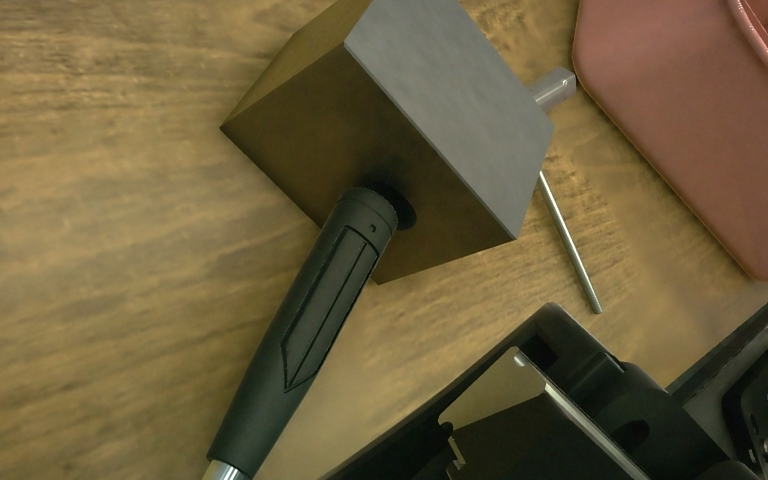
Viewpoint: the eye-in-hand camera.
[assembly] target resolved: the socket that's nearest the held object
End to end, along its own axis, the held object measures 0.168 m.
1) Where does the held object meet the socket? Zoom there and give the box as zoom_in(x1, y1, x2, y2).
zoom_in(210, 110, 520, 420)
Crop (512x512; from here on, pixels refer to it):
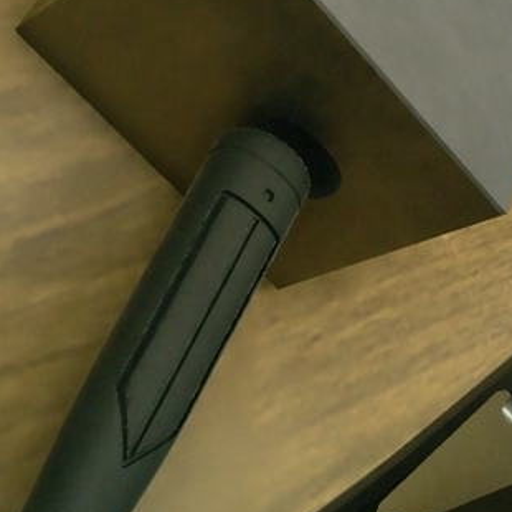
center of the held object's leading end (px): (268, 156)
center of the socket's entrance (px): (293, 159)
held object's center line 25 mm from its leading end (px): (206, 268)
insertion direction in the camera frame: [0.35, -0.70, 0.62]
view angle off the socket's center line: 49°
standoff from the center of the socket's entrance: 2 mm
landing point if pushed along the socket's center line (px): (272, 148)
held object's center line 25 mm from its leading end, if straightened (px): (213, 260)
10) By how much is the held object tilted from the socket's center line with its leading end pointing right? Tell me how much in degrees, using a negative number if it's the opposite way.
1
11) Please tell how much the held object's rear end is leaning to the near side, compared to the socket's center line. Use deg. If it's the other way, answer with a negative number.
-7
